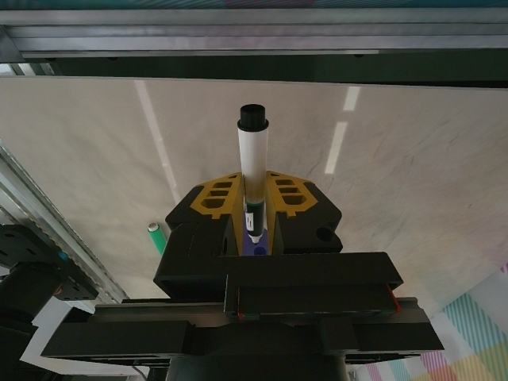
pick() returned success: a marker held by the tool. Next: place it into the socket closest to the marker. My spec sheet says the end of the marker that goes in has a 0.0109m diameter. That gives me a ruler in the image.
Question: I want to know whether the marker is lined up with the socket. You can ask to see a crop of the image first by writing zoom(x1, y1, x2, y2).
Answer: zoom(200, 190, 300, 290)
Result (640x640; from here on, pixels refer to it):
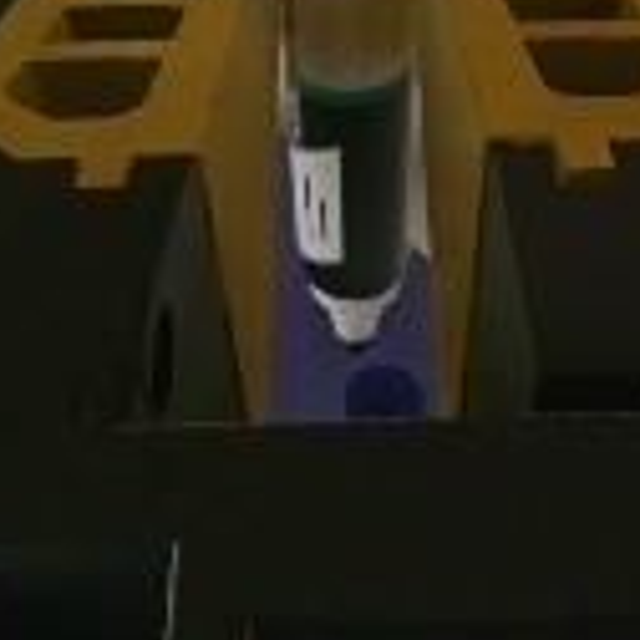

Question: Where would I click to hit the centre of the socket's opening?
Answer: (384, 400)

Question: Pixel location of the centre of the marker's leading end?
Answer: (356, 349)

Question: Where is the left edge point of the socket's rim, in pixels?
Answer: (342, 399)

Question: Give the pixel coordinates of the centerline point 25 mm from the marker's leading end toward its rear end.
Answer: (354, 259)

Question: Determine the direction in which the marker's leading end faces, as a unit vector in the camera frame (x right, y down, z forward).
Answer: [0.02, 0.72, 0.69]

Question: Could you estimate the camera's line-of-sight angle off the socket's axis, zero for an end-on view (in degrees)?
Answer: 35

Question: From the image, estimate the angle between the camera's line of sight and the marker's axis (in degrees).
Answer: 30

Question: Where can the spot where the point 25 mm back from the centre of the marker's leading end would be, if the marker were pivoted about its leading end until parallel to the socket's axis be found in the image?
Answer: (356, 240)

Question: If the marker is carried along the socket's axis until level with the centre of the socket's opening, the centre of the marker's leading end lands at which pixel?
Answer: (356, 381)

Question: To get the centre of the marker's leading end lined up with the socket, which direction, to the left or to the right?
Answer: Right

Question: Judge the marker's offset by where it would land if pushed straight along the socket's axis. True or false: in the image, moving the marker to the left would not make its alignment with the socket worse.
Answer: False

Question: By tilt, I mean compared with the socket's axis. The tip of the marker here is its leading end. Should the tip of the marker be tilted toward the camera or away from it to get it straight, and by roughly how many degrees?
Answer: Toward the camera, 8°

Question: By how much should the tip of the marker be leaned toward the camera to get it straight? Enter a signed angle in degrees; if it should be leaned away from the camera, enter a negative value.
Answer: 8°

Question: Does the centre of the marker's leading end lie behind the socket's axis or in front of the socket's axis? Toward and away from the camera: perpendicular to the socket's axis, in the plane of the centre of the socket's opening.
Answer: Behind
